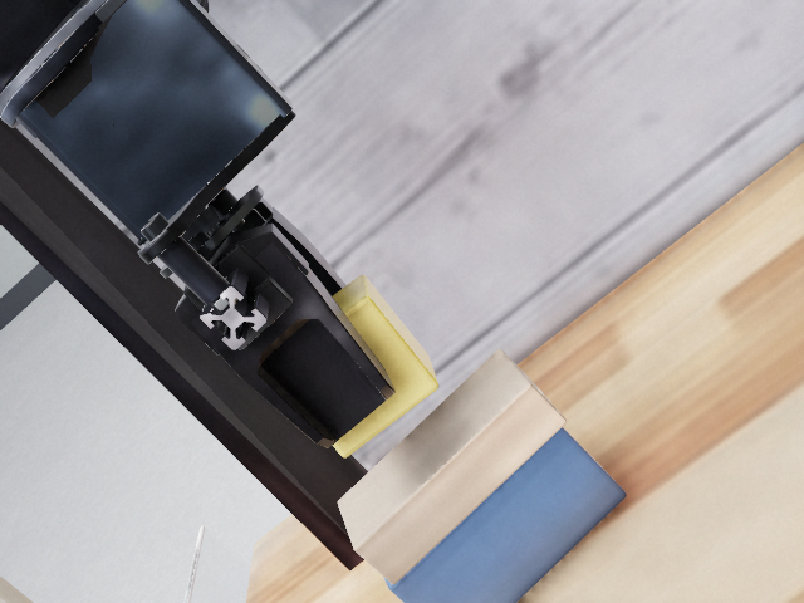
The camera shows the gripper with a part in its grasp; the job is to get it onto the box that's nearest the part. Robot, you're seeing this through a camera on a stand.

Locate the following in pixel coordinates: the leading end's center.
(389, 407)

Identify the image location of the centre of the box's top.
(428, 444)

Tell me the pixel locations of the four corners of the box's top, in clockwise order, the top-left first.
(335, 501), (498, 346), (530, 382), (352, 550)

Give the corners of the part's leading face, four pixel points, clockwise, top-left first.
(341, 425), (430, 357), (441, 387), (344, 461)

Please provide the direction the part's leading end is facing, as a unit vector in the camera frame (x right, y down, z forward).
[0.60, 0.77, 0.22]

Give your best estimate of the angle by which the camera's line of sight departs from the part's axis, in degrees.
74

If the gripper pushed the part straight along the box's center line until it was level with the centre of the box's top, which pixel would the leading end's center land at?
(428, 444)

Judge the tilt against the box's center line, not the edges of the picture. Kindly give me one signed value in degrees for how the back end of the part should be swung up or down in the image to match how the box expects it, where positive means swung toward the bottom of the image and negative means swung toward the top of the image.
+7°

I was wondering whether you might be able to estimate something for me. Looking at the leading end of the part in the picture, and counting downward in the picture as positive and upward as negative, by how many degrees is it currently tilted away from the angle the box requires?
+7°

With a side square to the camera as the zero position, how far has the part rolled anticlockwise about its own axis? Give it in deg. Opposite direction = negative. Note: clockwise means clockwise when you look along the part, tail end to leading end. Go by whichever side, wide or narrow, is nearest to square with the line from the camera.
-8

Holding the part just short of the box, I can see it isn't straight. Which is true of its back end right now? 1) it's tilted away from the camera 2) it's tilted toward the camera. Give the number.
1

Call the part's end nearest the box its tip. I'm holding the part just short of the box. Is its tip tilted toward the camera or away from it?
Toward the camera.

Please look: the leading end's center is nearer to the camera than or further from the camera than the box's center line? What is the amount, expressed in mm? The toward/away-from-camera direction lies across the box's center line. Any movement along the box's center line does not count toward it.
0.2 mm further

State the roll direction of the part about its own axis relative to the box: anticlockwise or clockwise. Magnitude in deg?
3° clockwise
